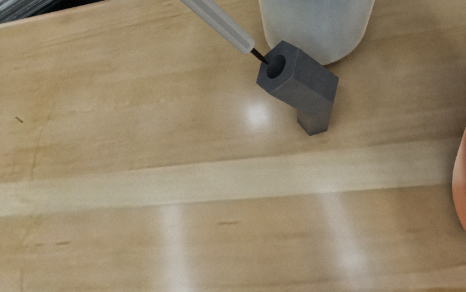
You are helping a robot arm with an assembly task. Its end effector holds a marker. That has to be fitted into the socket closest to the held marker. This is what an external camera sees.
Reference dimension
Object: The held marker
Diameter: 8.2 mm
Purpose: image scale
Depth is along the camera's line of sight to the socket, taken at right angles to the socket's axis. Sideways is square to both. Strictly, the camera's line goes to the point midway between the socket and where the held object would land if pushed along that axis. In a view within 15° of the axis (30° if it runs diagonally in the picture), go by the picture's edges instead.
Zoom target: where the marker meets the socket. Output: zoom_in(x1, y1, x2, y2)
zoom_in(210, 0, 310, 100)
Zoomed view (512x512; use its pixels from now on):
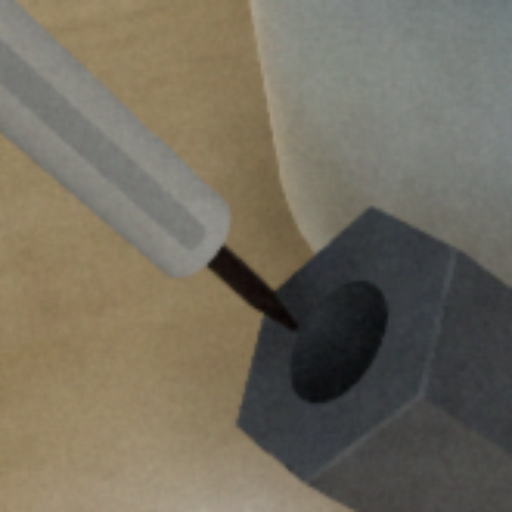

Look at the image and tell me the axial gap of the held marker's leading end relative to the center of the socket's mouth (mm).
2.5 mm

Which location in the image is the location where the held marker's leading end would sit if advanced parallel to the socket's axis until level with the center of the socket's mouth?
(312, 338)

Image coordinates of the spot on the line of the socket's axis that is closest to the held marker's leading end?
(319, 331)

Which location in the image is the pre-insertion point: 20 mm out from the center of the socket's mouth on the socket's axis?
(186, 246)

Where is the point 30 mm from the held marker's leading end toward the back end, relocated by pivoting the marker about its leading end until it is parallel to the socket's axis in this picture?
(54, 176)

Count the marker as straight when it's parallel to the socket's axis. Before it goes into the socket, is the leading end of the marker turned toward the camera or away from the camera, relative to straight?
away

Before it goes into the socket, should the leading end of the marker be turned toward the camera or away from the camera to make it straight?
toward

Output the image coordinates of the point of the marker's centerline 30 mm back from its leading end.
(92, 144)

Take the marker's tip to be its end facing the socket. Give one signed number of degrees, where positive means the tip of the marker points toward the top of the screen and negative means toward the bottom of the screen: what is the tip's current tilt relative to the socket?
-7

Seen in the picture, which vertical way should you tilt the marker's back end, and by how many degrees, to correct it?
Down, 7°

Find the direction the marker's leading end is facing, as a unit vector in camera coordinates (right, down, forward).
[0.65, 0.31, 0.69]

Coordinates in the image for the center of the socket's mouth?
(337, 342)

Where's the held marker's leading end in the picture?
(294, 327)

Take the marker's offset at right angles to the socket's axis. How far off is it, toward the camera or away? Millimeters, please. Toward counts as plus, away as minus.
-3.7 mm
